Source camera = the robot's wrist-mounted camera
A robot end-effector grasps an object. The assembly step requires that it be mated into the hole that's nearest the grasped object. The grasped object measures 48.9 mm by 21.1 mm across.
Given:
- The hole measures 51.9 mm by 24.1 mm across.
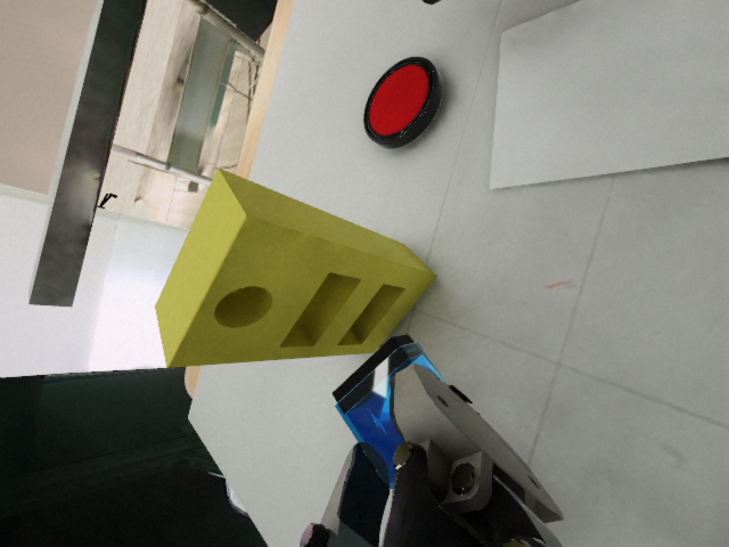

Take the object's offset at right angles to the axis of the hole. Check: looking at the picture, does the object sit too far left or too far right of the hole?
Too far right
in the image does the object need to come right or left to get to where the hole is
left
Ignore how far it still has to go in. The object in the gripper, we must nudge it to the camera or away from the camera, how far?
To the camera, 13.4 mm.
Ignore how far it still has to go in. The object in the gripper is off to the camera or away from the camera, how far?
Away from the camera, 13.4 mm.
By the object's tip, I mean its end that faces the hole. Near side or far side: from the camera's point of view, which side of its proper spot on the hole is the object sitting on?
Far side
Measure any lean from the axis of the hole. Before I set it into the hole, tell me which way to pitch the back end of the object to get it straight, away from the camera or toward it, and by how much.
Toward the camera by 10°
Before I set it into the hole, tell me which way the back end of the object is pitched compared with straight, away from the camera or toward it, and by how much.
Away from the camera by 10°
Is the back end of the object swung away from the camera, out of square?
Yes
